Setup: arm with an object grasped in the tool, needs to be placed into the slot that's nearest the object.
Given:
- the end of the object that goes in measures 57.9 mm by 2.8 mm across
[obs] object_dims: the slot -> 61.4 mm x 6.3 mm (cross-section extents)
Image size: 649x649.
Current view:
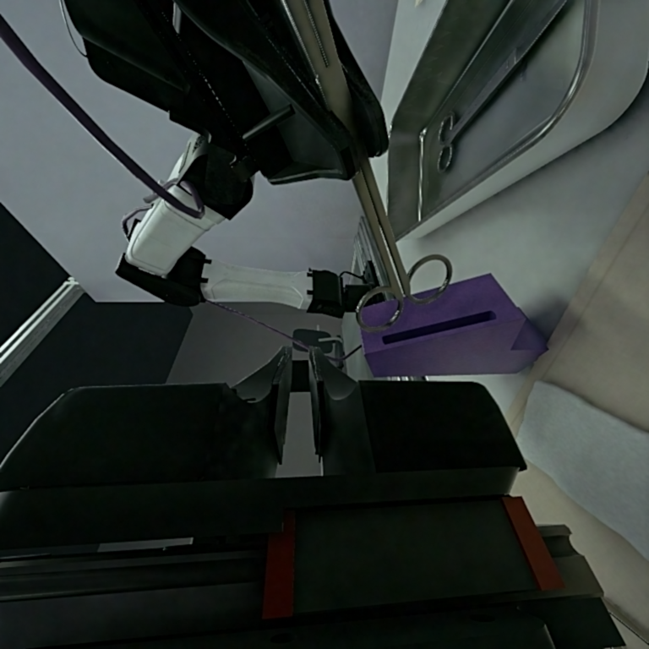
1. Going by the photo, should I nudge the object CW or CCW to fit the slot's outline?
Nudge it 18° CW.
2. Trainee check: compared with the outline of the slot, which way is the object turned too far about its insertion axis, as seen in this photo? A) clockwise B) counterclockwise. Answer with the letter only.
B
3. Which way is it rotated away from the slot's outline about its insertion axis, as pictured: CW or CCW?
CCW
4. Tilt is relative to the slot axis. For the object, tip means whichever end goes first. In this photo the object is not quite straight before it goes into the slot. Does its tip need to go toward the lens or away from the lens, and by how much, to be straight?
Away from the lens, 4°
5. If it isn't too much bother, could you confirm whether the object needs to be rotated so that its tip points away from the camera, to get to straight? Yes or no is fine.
Yes
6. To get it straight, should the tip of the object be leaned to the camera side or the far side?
Lean it 4° to the far side.
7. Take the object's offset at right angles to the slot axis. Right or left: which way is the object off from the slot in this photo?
It's off to the left.
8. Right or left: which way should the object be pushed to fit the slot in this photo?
It should be pushed to the right.
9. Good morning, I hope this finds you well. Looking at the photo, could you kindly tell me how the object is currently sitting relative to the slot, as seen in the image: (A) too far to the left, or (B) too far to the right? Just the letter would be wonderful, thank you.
A
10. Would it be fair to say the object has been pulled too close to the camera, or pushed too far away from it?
pushed
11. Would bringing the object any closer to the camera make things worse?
No
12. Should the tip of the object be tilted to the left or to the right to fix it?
The tip should be tilted to the left.
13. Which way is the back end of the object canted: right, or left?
It's canted left.
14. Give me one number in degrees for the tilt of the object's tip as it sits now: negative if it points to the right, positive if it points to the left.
-9°
